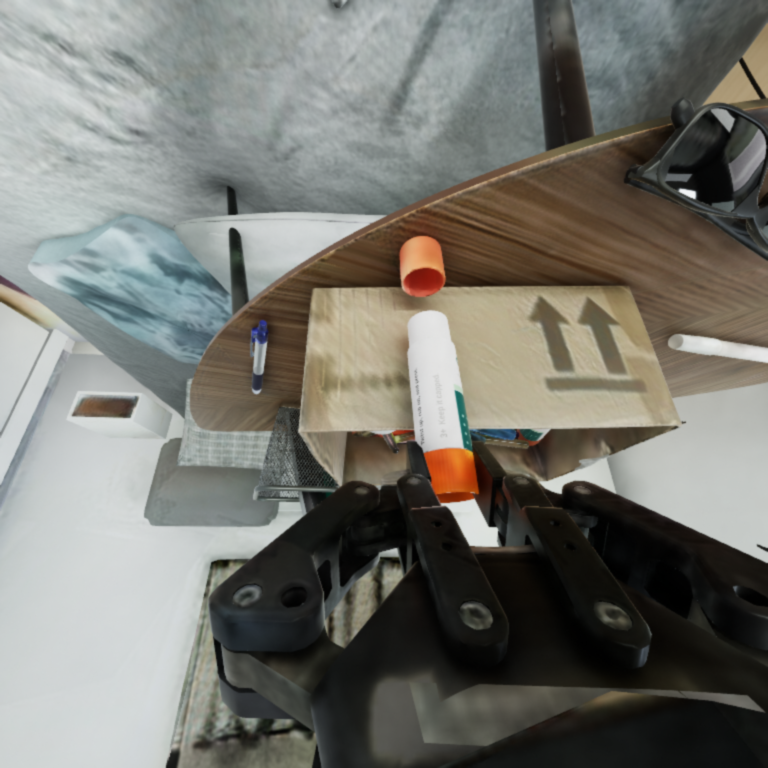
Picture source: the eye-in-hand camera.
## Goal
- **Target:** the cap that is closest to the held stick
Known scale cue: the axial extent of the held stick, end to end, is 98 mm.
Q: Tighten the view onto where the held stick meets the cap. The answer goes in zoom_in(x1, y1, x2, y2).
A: zoom_in(320, 170, 590, 440)
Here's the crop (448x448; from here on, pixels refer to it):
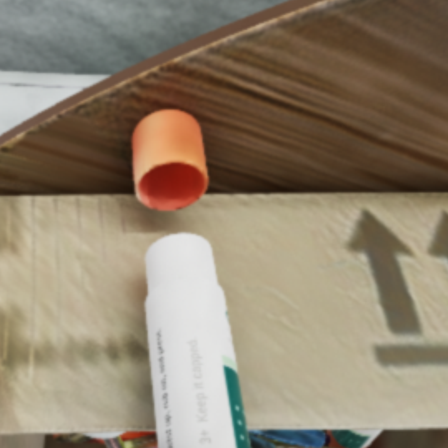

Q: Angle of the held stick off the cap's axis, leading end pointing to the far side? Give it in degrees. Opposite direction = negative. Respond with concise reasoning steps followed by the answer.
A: If it were straight, the held stick would be seen about 55° from end-on
It's seen about 51° from end-on
Its tail end leans 55 - 51 = 4° to the near side, so its leading end points to the far side
Answer: 4

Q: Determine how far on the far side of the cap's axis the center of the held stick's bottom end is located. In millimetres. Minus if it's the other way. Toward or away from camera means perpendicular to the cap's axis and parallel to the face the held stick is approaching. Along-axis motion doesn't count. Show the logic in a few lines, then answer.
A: Leading end at (178, 255), cap at (171, 187)
Gap along the axis ≈ 24.7 mm
Pushed straight in, it lands at (172, 200)
Its miss has a component of 13.7 px to the far side
Scale that way ≈ 1.84 px/mm
Offset = 13.7 / 1.84 = 7.4 mm
Answer: 7.4

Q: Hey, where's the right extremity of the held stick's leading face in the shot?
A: (211, 250)

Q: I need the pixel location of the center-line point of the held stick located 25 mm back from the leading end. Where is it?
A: (186, 314)

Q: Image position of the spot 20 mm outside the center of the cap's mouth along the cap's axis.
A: (175, 232)

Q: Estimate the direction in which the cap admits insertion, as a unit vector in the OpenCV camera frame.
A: [-0.03, -0.90, 0.43]

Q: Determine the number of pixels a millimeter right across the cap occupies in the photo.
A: 2.8

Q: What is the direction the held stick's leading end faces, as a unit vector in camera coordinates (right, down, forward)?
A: [-0.04, -0.87, 0.49]

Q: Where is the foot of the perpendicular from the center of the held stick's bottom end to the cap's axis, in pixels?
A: (176, 243)

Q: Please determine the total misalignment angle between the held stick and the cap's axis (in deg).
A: 4
